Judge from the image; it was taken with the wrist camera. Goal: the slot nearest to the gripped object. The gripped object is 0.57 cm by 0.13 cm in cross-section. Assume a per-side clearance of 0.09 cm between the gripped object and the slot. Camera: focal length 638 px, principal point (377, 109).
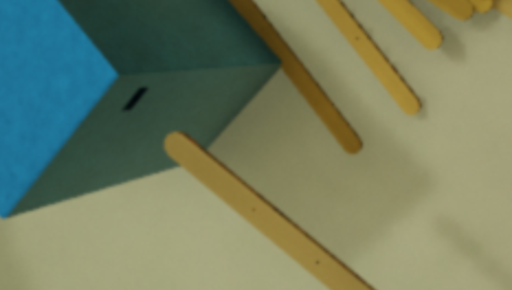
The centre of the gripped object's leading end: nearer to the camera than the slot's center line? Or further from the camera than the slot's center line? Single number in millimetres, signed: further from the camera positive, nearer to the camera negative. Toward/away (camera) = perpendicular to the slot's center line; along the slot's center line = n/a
-4.2
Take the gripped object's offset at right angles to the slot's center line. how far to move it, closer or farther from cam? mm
farther, 4.2 mm
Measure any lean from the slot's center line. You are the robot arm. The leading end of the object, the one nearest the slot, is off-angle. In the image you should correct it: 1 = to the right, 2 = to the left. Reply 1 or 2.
1
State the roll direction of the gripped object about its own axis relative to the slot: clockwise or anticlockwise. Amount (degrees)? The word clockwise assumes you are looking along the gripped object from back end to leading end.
Can't tell exactly from this view: somewhere between 27.0° clockwise and 9.0° anticlockwise. A closer look or another angle would help.
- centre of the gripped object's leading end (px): (167, 136)
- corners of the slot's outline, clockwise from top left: (139, 87), (149, 86), (130, 109), (120, 111)
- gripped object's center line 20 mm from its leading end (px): (240, 197)
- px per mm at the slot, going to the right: 4.8
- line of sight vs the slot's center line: 66.9°
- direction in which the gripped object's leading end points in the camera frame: [-0.78, -0.62, 0.10]
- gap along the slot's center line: 12.7 mm
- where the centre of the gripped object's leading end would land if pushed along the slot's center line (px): (131, 92)
